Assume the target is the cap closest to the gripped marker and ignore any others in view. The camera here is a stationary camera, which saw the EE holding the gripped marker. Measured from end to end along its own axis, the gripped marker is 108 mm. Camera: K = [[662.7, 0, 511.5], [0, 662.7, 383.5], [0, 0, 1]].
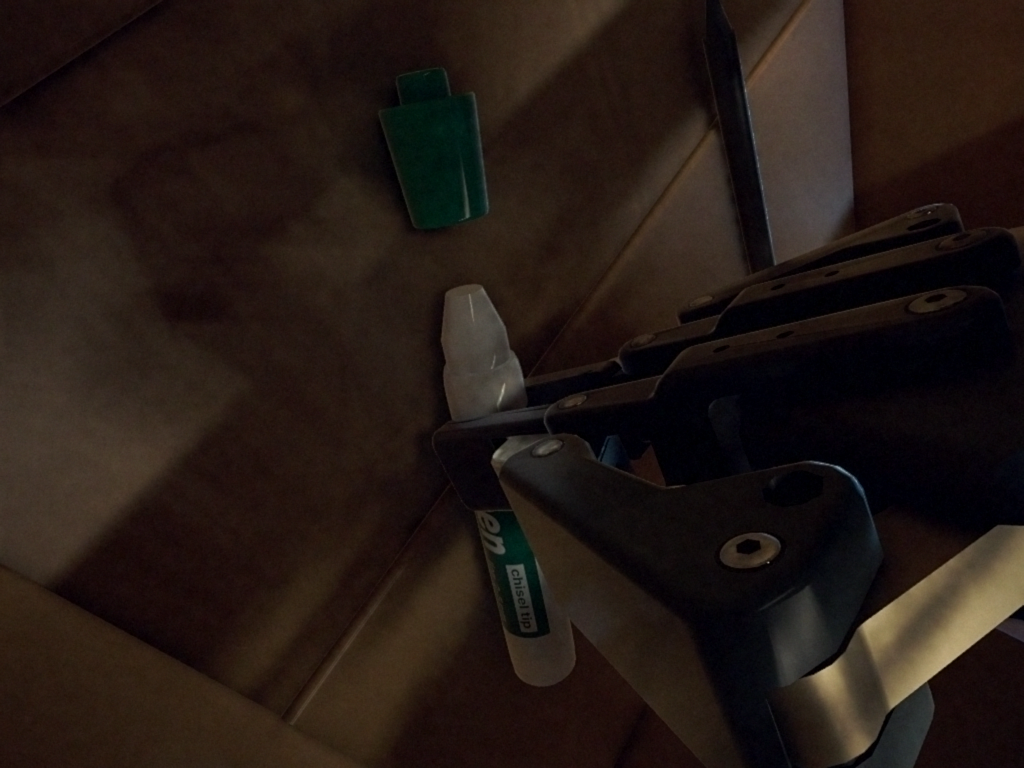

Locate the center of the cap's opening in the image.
[451, 218]
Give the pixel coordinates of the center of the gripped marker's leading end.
[463, 290]
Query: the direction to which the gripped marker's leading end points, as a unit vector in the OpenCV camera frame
[-0.18, -0.90, -0.40]
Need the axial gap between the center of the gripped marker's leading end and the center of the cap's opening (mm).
14.7
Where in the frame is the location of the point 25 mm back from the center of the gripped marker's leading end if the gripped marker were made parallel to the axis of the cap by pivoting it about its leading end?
[486, 395]
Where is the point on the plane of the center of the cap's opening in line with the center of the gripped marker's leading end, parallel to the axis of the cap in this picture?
[448, 221]
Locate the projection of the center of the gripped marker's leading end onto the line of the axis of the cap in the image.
[466, 286]
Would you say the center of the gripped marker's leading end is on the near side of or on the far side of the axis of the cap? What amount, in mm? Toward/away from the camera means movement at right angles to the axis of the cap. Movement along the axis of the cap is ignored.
3.0 mm to the near side
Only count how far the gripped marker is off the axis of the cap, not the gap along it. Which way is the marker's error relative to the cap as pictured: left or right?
Left
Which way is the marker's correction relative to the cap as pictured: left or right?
Right
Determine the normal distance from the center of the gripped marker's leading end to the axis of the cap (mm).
3.0
